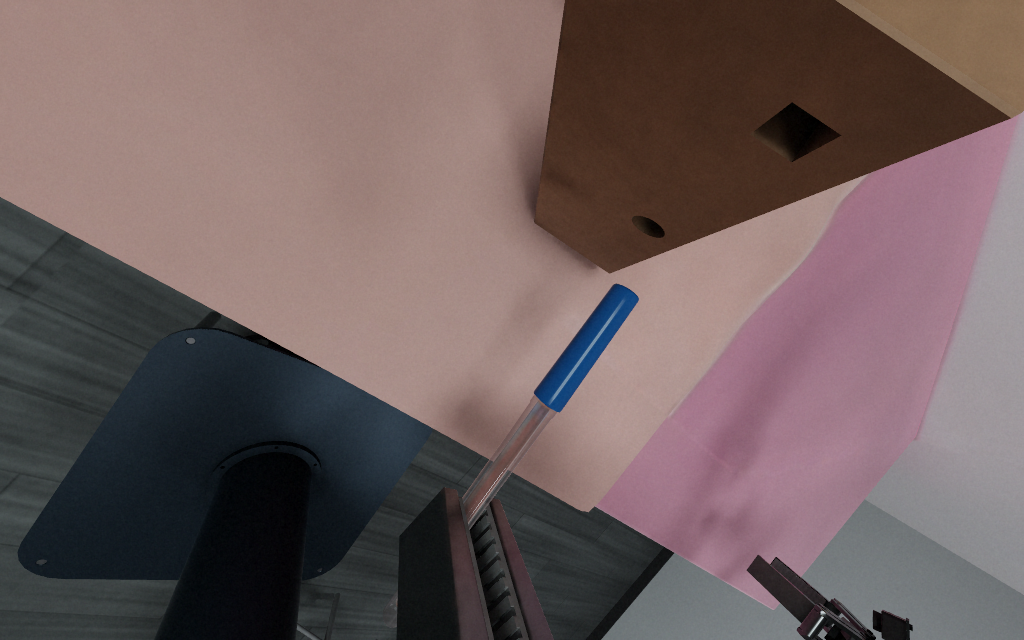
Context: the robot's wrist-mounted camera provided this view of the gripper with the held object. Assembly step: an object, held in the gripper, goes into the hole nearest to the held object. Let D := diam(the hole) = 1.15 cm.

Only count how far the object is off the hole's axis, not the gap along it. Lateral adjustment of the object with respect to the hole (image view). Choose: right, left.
Left
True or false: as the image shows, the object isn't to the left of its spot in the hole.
True
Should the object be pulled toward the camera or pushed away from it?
pushed
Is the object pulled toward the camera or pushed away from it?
pulled
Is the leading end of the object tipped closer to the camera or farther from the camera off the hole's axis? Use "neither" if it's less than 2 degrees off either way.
neither
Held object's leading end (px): [627, 290]
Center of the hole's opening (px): [647, 226]
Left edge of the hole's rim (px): [631, 218]
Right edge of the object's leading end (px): [640, 298]
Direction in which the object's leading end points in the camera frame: [0.58, -0.82, -0.04]
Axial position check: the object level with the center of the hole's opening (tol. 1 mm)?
No
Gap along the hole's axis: 22.2 mm
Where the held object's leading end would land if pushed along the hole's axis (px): [671, 227]
